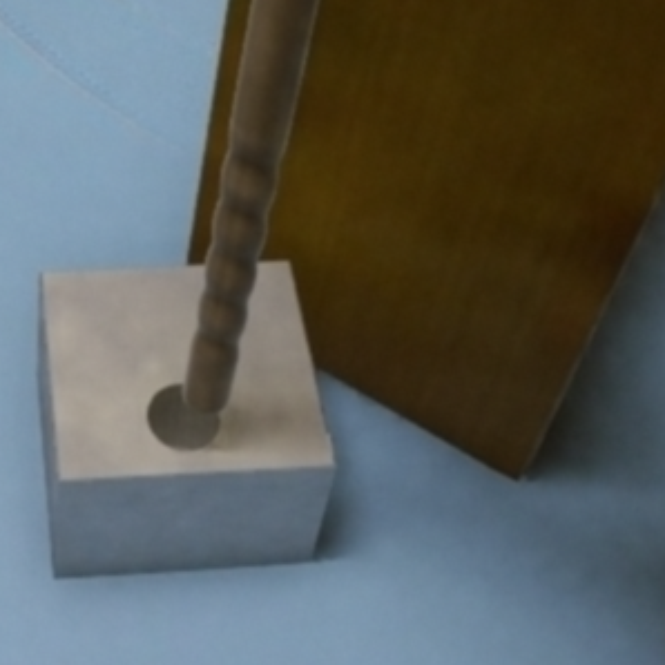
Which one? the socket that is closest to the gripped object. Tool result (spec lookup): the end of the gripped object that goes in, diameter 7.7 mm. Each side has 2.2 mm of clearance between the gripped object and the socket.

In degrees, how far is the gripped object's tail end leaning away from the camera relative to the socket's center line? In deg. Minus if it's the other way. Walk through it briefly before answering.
If it were straight, the gripped object would be seen about 31° from end-on
It's seen about 30° from end-on
Its tail end leans 31 - 30 = 1° toward the camera, so its lower end points away from the camera
=> -1
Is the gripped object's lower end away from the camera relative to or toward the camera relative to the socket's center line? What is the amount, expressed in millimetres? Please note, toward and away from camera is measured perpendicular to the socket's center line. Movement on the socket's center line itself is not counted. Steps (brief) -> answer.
Lower end at (205, 395), socket at (183, 417)
Gap along the axis ≈ 12.2 mm
Pushed straight in, it lands at (199, 434)
Its miss has a component of 13.5 px toward the camera
Scale that way ≈ 5.47 px/mm
Offset = 13.5 / 5.47 = 2.5 mm
=> 2.5 mm toward
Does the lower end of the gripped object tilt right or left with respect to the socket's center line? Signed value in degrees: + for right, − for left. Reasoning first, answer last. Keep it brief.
Lower end at (205, 395)
50 mm back along its center line: (242, 212)
If it were straight, that would be at (235, 209)
The difference has a component of 7.2 px right
At about 7.19 px/mm, that's 7.2 / 7.19 = 1.0 mm
Its tail end leans asin(1.0 / 50) = 1° that way, so its lower end points left
=> -1
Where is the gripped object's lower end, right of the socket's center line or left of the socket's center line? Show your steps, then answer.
Lower end at (205, 395), socket at (183, 417)
Gap along the axis ≈ 12.2 mm
Pushed straight in, it lands at (199, 434)
Its miss has a component of 18.5 px right
Scale that way ≈ 6.06 px/mm
Offset = 18.5 / 6.06 = 3.1 mm
=> Right
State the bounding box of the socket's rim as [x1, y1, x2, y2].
[147, 383, 220, 451]
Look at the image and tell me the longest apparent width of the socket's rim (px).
74
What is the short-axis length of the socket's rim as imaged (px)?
66
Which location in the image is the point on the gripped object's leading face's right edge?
(229, 400)
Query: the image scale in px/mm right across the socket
6.0
